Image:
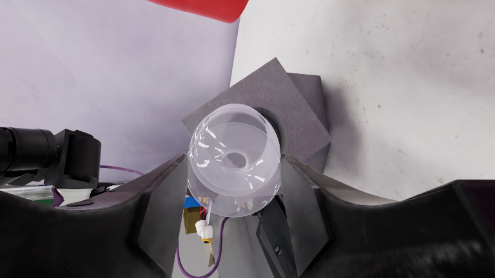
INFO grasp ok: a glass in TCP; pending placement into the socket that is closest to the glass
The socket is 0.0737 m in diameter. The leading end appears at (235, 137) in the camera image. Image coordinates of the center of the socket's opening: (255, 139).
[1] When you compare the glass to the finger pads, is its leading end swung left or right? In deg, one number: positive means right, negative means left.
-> 0
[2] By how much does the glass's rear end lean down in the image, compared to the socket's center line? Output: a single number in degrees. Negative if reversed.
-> 13
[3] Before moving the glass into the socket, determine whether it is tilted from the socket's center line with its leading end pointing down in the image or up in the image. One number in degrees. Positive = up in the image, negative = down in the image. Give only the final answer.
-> 13
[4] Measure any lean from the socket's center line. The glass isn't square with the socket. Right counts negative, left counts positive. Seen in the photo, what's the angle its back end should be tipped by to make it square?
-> -2°
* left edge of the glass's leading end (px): (201, 137)
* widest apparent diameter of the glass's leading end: 68 px
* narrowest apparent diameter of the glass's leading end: 66 px
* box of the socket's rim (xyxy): [222, 107, 287, 172]
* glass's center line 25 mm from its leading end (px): (235, 142)
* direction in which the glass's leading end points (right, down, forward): [-0.04, -0.18, 0.98]
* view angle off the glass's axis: 10°
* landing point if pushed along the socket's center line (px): (234, 138)
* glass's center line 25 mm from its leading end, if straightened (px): (236, 136)
